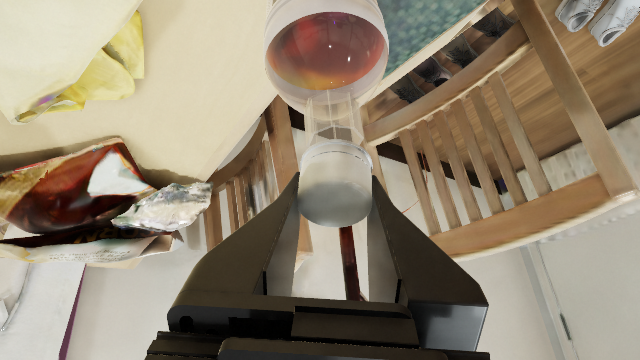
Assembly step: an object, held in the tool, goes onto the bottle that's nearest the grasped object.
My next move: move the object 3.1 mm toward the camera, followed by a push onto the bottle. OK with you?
Not yet. Swing the object's back end 6° right and 15° away from the camera, pivoting on its leading end. Then make that move, and guide it straight on.
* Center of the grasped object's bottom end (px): (336, 165)
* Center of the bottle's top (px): (335, 142)
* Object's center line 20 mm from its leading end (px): (334, 200)
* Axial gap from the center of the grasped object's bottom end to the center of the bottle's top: 10.3 mm
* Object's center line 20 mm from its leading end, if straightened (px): (340, 206)
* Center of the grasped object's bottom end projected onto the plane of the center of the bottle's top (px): (334, 146)
